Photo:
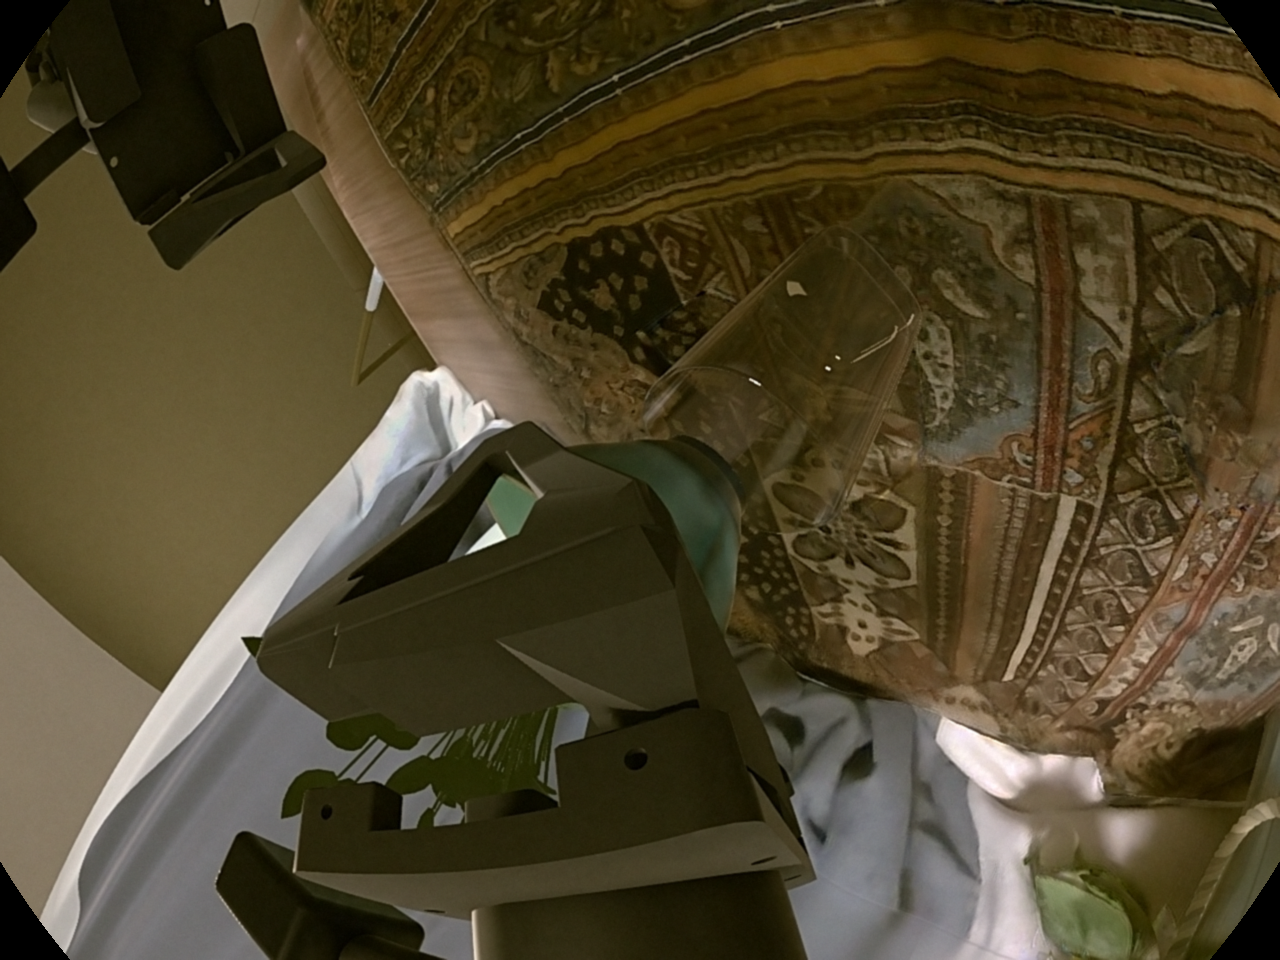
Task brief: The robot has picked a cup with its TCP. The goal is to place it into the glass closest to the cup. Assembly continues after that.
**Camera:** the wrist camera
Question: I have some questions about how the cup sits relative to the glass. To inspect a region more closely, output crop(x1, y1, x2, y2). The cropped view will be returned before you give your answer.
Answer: crop(520, 220, 930, 630)
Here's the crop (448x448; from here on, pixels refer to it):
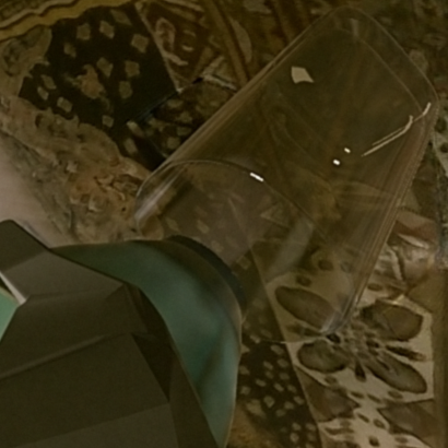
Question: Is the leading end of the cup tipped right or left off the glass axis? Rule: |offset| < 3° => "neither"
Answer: right
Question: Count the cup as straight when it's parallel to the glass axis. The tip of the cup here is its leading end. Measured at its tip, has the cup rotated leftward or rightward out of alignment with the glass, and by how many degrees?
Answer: Rightward, 8°
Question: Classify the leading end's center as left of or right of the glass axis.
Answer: left
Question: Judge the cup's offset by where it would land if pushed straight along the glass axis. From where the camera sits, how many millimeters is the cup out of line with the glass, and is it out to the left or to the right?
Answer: 4.6 mm, to the left
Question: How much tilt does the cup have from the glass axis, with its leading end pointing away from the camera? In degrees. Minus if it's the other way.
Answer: 1
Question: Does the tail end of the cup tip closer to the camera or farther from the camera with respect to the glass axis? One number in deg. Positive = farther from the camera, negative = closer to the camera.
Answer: -1
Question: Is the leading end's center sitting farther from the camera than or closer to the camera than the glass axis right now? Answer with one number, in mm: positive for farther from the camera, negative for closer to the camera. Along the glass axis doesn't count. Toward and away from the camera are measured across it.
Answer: 7.7
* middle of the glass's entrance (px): [236, 261]
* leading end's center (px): [200, 282]
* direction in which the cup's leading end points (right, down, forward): [0.68, -0.60, 0.42]
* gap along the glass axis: 7.8 mm
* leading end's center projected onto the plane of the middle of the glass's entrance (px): [214, 263]
